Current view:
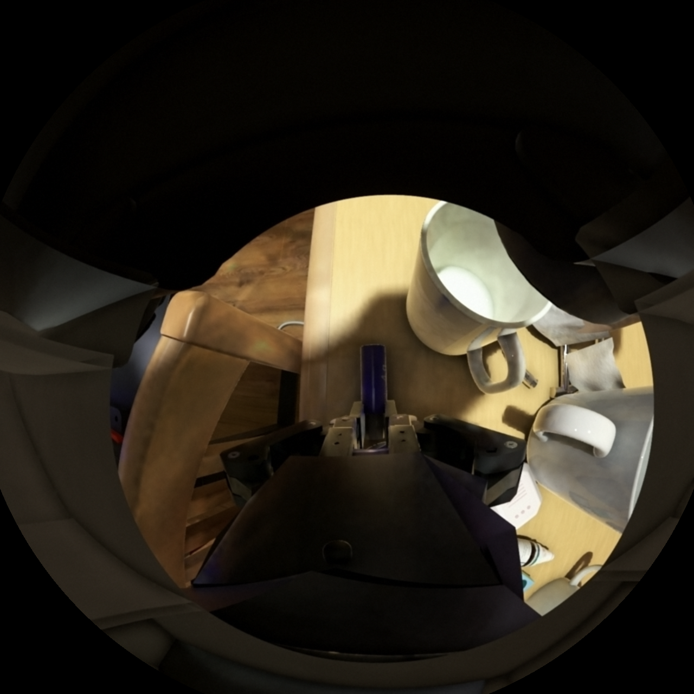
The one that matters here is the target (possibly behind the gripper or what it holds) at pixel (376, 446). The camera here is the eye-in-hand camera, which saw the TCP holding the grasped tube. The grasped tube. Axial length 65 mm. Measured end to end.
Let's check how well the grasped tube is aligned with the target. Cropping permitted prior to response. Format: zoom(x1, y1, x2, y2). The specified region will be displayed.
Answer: zoom(310, 370, 420, 480)
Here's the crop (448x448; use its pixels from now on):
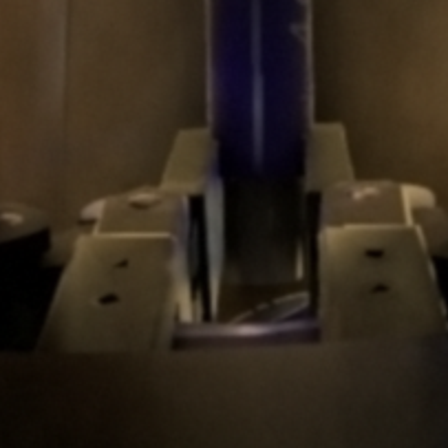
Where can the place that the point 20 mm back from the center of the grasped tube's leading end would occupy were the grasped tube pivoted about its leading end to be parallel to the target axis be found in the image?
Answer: (220, 172)
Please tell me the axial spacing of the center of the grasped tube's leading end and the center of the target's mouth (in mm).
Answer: 7.3
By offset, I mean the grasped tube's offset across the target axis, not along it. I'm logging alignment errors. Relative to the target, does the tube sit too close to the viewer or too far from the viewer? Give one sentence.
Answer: It sits too close to the viewer.
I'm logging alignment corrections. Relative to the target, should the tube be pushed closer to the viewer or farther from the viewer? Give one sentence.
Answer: It should be pushed farther from the viewer.
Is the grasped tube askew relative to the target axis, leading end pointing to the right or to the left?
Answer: Left
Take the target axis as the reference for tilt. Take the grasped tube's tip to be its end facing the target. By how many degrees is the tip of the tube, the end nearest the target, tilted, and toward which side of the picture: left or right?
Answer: 20.7° to the left
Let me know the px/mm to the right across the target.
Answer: 5.6
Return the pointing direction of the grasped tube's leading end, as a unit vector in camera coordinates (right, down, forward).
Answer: [0.01, 0.98, -0.19]
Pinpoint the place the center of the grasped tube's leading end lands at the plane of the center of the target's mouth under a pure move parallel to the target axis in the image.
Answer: (278, 316)
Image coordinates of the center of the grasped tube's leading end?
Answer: (263, 278)
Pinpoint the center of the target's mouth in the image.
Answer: (269, 312)
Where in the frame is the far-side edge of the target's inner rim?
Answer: (266, 305)
